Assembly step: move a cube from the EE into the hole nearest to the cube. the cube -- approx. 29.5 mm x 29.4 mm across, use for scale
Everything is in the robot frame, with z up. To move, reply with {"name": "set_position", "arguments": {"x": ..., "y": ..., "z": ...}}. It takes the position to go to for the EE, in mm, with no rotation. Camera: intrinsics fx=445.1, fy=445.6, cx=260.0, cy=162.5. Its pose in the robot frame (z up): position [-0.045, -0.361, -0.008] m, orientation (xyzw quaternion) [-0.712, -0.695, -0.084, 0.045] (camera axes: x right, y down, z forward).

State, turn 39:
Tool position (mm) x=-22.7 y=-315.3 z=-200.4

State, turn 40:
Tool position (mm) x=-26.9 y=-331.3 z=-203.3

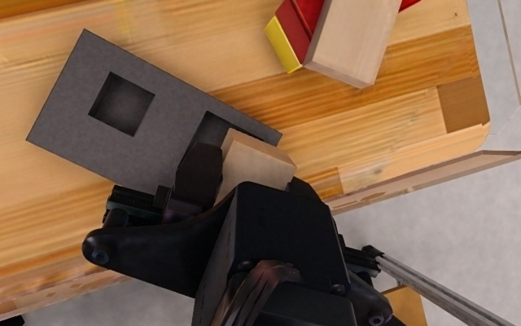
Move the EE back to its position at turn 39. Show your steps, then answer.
Now at x=-26.9 y=-331.3 z=-203.3
Move by x=4.2 y=16.0 z=2.9
x: -26.9 + 4.2 = -22.7
y: -331.3 + 16.0 = -315.3
z: -203.3 + 2.9 = -200.4
Answer: {"name": "set_position", "arguments": {"x": -22.7, "y": -315.3, "z": -200.4}}
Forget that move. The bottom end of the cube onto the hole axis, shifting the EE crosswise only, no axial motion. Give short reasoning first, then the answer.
Now at x=-26.9 y=-331.3 z=-203.3
Move by x=-5.8 y=-10.7 z=0.0
x: -26.9 - 5.8 = -32.7
y: -331.3 - 10.7 = -342.0
z: -203.3 + 0.0 = -203.3
Answer: {"name": "set_position", "arguments": {"x": -32.7, "y": -342.0, "z": -203.3}}
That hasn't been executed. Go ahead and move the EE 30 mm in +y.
{"name": "set_position", "arguments": {"x": -26.9, "y": -301.3, "z": -203.3}}
